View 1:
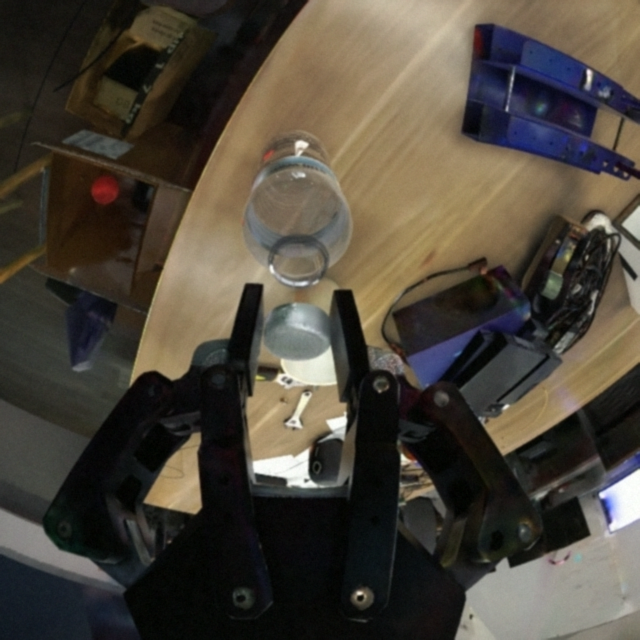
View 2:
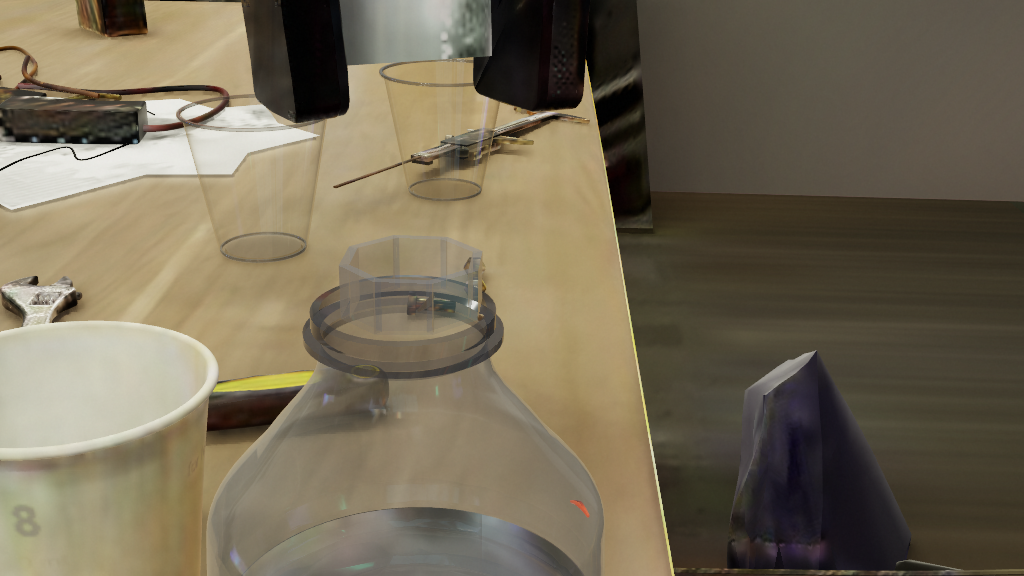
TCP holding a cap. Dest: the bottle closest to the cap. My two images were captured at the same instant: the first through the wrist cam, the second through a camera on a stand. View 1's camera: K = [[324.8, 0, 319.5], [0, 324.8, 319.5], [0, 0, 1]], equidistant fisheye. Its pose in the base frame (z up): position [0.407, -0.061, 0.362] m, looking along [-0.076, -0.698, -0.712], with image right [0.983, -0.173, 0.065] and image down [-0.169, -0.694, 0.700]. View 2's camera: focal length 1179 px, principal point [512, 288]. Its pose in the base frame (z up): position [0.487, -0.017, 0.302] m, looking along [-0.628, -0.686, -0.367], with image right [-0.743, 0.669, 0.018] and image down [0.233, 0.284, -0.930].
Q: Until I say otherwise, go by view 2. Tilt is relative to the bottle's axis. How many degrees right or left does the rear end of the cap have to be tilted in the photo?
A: 4° right.

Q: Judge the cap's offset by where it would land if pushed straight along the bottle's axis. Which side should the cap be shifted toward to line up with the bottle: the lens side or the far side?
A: the lens side

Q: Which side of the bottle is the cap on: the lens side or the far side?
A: the far side

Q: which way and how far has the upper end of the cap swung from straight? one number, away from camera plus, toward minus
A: +11°

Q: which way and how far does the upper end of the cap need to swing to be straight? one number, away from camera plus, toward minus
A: -11°

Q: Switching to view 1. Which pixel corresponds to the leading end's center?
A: [297, 322]

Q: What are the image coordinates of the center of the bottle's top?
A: [297, 272]

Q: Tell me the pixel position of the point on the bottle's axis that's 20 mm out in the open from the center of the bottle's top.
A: [298, 302]

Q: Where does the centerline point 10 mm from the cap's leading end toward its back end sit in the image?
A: [297, 344]

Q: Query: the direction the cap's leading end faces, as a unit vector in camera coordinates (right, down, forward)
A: [-0.04, -0.83, 0.56]

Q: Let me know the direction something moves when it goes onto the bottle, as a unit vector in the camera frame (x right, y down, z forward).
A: [-0.06, -0.70, 0.71]

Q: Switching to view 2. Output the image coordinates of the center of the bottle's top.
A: [411, 258]

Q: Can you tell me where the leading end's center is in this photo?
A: [399, 62]

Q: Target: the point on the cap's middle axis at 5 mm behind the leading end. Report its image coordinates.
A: [396, 25]

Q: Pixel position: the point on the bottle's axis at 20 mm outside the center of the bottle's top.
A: [409, 122]

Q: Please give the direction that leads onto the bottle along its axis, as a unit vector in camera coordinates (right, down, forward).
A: [-0.02, 0.93, 0.37]

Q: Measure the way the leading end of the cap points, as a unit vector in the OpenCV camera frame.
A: [0.06, 0.98, 0.20]

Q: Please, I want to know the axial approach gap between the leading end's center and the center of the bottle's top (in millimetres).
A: 27.7 mm

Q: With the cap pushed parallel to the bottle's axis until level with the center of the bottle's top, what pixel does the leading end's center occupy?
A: [402, 249]

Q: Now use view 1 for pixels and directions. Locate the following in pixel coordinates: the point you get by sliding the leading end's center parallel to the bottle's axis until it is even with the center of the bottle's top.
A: [296, 280]
